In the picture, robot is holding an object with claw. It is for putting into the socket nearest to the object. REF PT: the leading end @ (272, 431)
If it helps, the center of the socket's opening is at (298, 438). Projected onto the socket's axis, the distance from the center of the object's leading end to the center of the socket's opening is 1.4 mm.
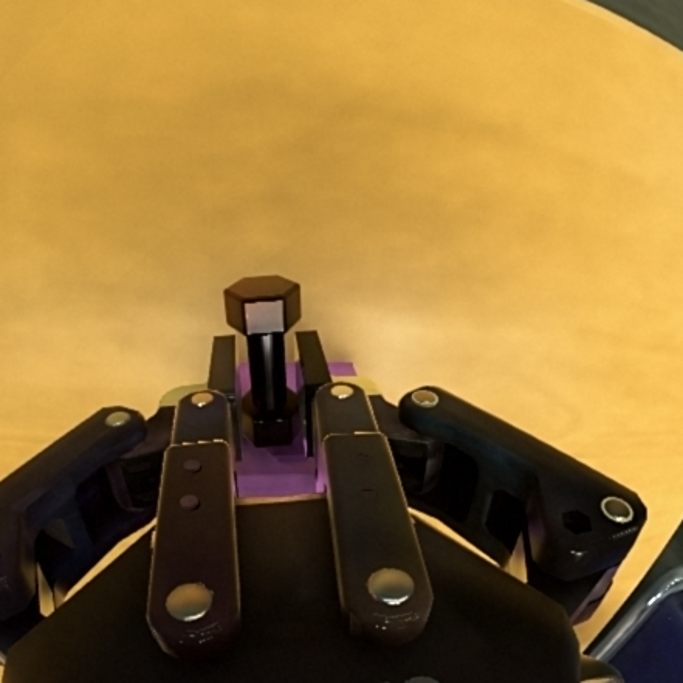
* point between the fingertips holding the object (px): (267, 362)
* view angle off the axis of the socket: 55°
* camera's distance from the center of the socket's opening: 16.1 cm
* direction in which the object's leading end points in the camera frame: [0.06, 0.85, 0.52]
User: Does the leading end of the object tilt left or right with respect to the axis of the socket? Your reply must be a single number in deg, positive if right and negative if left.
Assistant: +4
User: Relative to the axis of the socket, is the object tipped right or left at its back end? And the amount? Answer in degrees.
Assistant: left, 4°
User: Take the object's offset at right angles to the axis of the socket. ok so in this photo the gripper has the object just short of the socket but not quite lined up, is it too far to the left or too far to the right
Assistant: too far to the left
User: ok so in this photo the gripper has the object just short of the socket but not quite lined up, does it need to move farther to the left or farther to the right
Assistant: farther to the right
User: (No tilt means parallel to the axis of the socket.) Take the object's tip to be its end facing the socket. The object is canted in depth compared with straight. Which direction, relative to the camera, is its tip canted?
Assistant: Away from the camera
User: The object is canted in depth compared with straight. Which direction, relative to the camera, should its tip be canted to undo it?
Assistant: Toward the camera
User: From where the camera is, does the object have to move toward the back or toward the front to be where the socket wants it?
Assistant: front
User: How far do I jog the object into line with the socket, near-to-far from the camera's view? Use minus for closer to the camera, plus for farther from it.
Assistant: -1.4 mm
